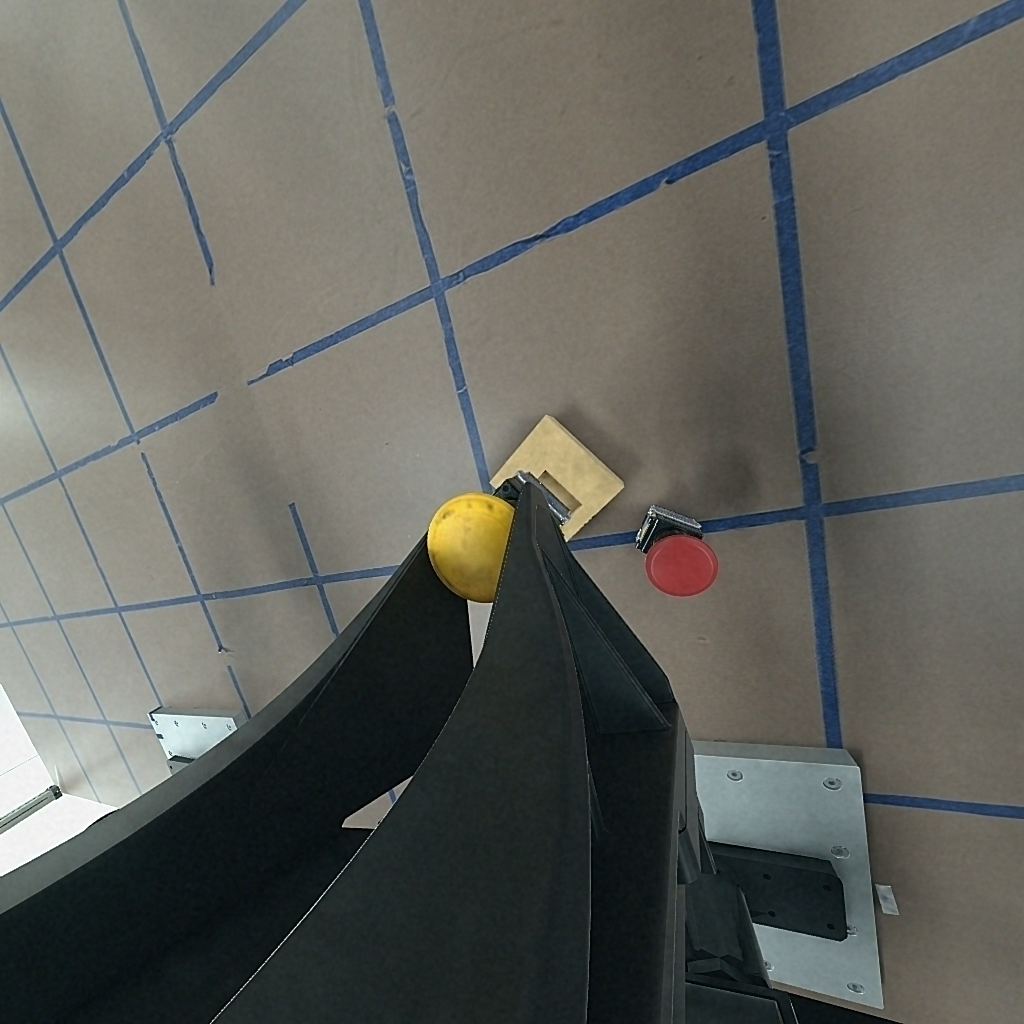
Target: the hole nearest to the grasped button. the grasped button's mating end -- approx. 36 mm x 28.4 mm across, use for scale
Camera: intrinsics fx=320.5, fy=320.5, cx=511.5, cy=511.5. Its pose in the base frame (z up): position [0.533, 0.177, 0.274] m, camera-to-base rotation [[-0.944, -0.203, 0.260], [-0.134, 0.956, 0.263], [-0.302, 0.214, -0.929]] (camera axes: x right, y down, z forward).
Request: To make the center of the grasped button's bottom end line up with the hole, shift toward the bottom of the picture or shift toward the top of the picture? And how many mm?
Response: 10 mm down

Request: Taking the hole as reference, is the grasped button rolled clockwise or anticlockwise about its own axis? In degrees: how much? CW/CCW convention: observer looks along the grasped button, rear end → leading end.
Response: 0°

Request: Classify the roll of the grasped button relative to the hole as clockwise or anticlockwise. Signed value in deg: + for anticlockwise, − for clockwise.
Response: 0

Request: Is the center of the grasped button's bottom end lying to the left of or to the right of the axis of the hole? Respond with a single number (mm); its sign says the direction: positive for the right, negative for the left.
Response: 4

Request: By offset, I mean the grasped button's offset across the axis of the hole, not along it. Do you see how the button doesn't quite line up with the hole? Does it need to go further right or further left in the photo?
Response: It needs to go further left.

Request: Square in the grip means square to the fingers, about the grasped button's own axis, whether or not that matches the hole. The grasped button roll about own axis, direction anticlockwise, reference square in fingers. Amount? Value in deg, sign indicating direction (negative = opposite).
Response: 25

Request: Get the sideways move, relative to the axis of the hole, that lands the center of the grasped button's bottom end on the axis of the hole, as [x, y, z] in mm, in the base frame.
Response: [2.9, 10.2, 0.0]

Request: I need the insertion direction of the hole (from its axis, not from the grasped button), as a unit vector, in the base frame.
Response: [0.00, 0.00, -1.00]

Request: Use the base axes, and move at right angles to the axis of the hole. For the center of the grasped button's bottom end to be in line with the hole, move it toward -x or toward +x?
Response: +x

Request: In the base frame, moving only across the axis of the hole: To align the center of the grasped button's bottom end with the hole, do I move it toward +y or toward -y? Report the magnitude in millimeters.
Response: 10 mm +y

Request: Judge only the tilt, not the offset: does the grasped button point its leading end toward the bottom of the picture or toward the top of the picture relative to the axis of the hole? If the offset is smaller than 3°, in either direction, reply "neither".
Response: neither
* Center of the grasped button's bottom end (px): x=533, y=509
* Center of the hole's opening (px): x=550, y=501
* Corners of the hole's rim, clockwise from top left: x=545, y=469, x=582, y=504, x=554, y=532, x=519, y=498
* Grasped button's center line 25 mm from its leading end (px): x=520, y=518
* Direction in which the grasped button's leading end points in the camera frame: [0.31, -0.19, 0.93]
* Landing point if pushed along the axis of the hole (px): x=555, y=489
